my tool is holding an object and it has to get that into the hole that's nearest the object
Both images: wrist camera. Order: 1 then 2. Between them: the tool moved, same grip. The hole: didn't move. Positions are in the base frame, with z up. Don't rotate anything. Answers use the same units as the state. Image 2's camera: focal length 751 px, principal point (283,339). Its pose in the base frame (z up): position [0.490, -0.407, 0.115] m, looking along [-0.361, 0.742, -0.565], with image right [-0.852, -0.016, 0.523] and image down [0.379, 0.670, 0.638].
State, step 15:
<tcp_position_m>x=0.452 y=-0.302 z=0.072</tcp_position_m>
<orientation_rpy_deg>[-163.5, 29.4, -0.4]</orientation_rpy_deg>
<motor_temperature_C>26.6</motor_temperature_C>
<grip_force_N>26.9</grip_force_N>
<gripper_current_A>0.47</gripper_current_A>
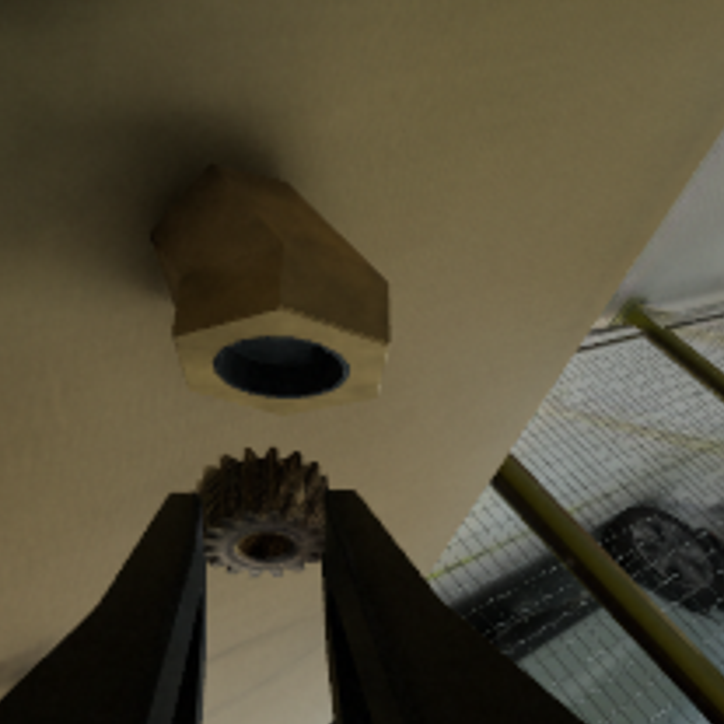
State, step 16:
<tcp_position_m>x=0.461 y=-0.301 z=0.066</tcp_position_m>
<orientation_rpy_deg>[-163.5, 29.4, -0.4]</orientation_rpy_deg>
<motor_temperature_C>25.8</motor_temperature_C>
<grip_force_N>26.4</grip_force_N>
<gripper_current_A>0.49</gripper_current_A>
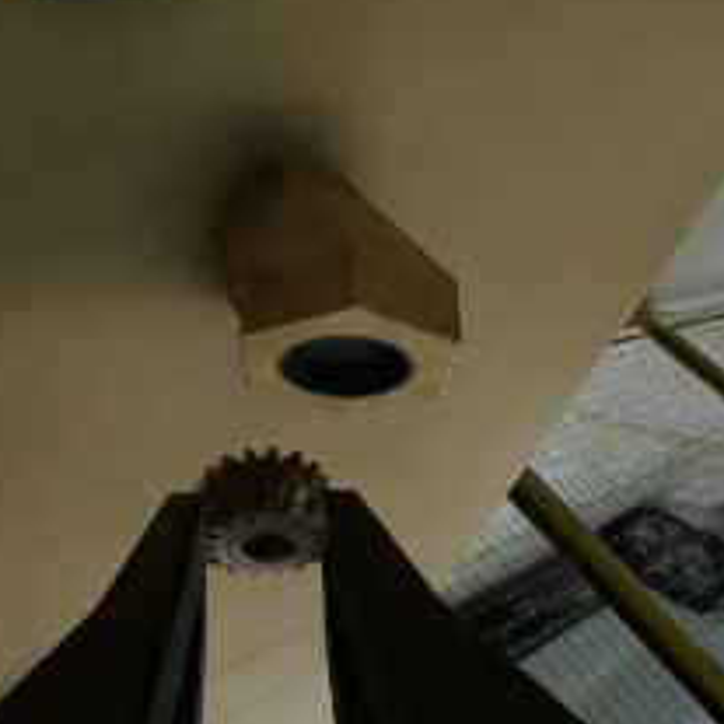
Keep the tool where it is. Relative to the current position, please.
x=0.000 y=0.000 z=0.000
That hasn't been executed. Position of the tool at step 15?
x=0.452 y=-0.302 z=0.072
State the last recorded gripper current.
0.49 A
